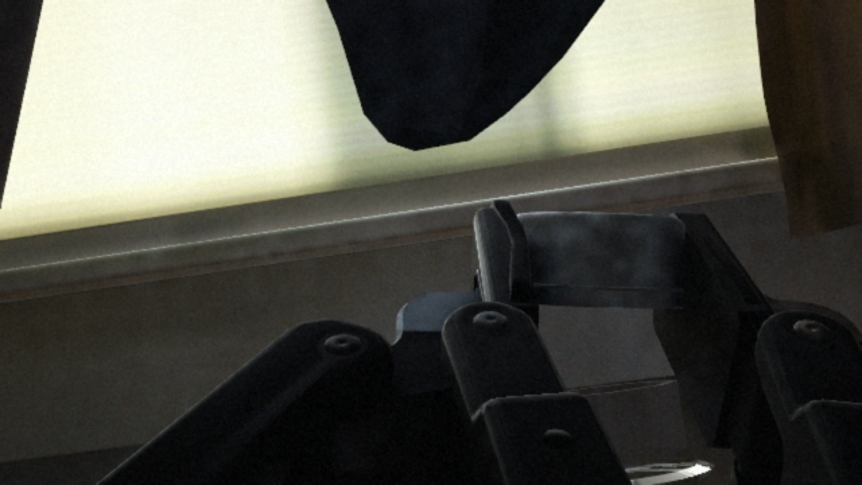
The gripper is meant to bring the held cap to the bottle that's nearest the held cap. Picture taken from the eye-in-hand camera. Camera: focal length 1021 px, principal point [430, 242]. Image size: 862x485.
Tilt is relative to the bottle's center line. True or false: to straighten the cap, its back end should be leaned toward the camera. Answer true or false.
false

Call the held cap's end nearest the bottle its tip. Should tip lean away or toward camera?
toward

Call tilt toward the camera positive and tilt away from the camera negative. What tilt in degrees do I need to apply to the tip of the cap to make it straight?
+4°

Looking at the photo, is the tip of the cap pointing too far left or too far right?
It's pointing too far left.

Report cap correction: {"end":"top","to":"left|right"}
{"end":"top","to":"left"}

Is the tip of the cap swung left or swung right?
It's swung left.
